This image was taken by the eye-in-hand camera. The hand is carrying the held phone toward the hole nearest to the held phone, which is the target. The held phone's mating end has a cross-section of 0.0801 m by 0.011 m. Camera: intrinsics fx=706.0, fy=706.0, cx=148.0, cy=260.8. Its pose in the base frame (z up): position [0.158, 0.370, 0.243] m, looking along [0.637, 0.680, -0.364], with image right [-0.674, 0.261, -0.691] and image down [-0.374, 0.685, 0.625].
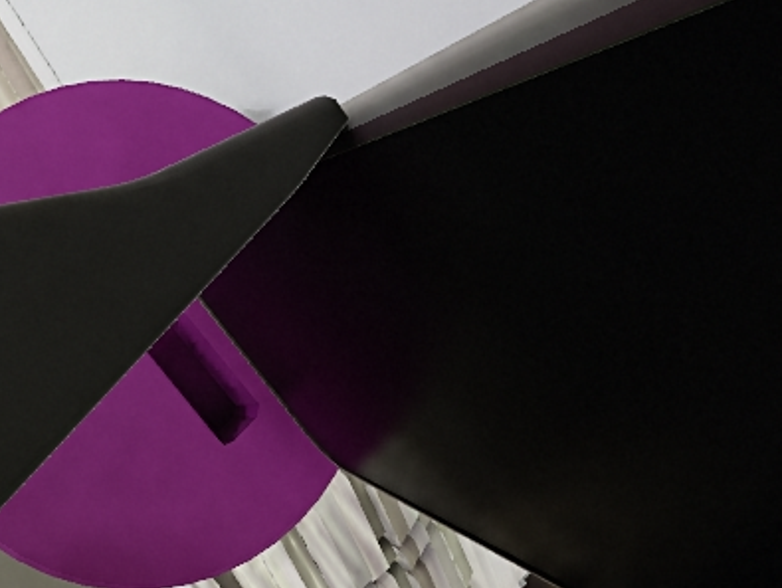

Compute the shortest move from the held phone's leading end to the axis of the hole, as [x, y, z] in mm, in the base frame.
[10.6, -11.3, 5.2]
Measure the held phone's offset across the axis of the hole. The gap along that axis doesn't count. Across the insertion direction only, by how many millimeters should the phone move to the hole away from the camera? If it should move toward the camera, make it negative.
-11 mm
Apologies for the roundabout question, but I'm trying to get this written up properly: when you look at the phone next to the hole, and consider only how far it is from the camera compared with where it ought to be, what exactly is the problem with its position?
It's too far from the camera
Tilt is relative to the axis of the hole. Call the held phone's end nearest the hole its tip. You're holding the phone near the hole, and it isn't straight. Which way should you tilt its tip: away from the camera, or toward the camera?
toward
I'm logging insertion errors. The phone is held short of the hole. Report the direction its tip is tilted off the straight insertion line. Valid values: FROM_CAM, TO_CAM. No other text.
FROM_CAM
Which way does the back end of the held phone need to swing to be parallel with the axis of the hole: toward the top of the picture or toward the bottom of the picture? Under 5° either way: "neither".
up
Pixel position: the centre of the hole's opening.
[153, 316]
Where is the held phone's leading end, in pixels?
[249, 333]
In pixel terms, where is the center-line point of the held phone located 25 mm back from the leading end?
[288, 340]
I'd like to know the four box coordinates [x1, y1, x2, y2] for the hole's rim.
[38, 186, 263, 448]
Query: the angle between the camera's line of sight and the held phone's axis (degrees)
20°
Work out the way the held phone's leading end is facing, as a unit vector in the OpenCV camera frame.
[-0.20, 0.03, 0.98]
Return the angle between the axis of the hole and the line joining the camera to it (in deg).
20°
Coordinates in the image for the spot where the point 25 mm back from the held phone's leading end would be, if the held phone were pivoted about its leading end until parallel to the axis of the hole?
[299, 321]
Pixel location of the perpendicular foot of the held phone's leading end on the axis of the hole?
[195, 300]
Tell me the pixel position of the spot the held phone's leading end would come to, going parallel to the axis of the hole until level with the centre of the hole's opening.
[199, 344]
